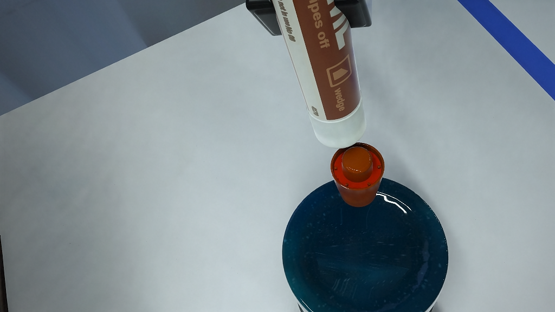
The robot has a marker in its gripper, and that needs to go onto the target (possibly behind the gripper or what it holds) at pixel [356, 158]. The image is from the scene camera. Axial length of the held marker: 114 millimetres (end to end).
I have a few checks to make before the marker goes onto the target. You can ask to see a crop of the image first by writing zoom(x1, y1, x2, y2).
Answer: zoom(260, 50, 440, 230)
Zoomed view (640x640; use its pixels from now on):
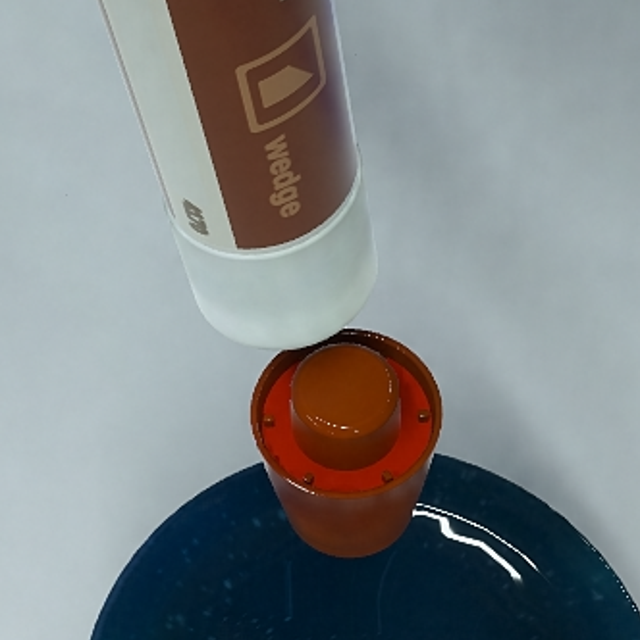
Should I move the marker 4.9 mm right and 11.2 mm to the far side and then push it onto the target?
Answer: Not yet. That move goes the wrong way. Tilt the marker's top 4 degrees right and 3 degrees to the near side, pivoting on its lower end. Move the marker 4.9 mm right and 11.2 mm to the near side. Then push it straight on.
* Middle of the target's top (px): (344, 385)
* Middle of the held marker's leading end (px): (284, 272)
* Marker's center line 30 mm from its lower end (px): (235, 75)
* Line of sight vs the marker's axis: 34 degrees
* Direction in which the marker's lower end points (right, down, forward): [0.25, 0.49, 0.84]
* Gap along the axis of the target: 3.4 mm
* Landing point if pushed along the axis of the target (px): (286, 289)
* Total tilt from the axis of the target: 5 degrees
